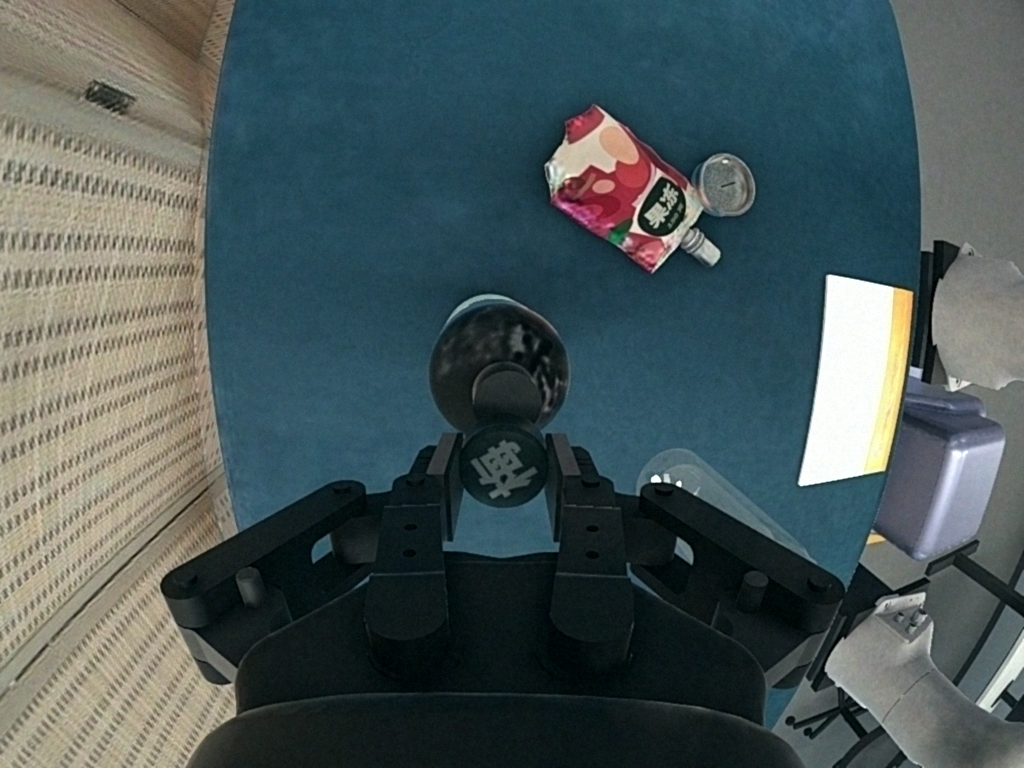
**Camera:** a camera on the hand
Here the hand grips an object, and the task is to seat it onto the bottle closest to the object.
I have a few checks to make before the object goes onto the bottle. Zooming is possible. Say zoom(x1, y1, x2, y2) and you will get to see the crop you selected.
zoom(400, 350, 620, 570)
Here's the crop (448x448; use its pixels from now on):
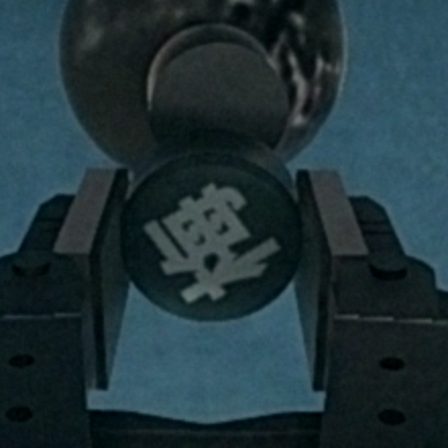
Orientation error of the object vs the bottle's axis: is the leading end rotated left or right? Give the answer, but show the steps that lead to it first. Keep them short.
Leading end at (212, 208)
10 mm back along its center line: (211, 232)
If it were straight, that would be at (216, 231)
The difference has a component of 5.2 px left
At about 6.15 px/mm, that's 5.2 / 6.15 = 0.8 mm
Its back end leans asin(0.8 / 10) = 5° that way, so its leading end points right
So: right
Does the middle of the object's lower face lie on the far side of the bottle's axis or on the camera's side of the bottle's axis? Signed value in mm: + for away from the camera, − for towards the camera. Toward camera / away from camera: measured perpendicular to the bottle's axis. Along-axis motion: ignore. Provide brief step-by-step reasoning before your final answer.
Leading end at (212, 208), bottle at (218, 111)
Gap along the axis ≈ 3.3 mm
Pushed straight on, it lands at (210, 201)
Its miss has a component of 86.2 px away from the camera
Scale that way ≈ 5.44 px/mm
Offset = 86.2 / 5.44 = 15.8 mm
So: 15.8
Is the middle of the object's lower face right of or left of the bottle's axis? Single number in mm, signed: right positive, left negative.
-4.8
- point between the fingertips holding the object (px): (212, 236)
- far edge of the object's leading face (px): (229, 283)
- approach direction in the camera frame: [-0.09, -0.23, 0.97]
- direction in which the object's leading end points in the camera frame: [0.00, -0.25, 0.97]
